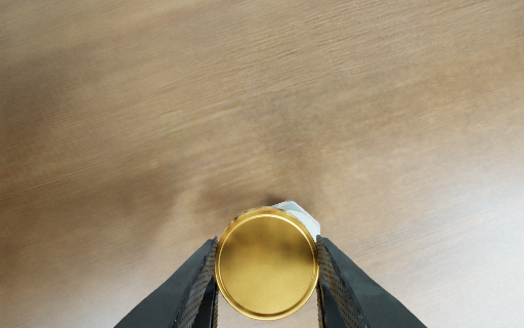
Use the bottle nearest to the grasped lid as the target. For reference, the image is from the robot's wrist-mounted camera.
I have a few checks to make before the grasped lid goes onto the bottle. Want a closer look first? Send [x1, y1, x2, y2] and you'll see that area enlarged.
[160, 138, 350, 328]
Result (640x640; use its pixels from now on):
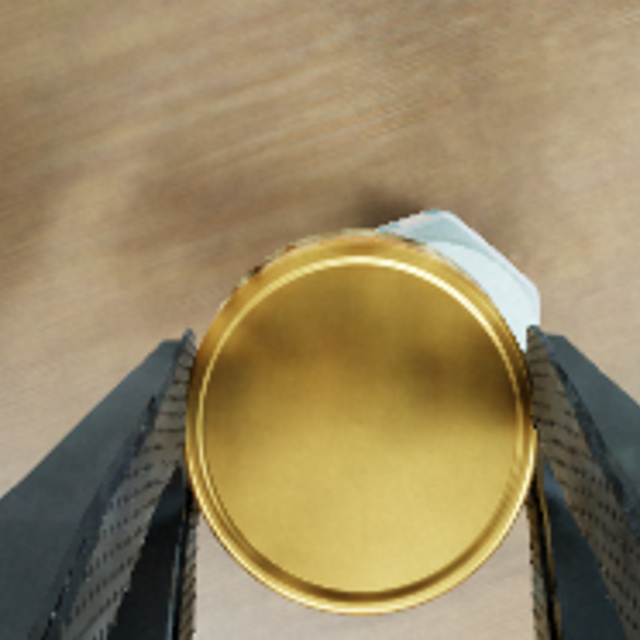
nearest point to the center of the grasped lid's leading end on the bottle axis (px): (463, 406)

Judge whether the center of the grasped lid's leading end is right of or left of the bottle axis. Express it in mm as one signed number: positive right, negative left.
-12.8
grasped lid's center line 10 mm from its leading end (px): (359, 421)

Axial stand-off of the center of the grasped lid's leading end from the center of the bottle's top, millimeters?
Unclear from nearly end-on: about 32 to 47 mm. A side view would settle it.

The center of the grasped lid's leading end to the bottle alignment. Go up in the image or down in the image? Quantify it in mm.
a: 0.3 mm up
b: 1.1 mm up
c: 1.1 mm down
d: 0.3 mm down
c

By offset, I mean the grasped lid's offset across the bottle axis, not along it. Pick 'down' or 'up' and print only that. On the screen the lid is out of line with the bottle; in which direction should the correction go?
down

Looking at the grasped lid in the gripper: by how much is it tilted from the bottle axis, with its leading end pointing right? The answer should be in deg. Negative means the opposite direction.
-1

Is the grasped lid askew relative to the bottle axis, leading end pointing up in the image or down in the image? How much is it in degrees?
0 degrees
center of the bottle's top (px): (437, 349)
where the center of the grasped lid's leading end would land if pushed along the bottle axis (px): (360, 342)
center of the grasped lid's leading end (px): (359, 396)
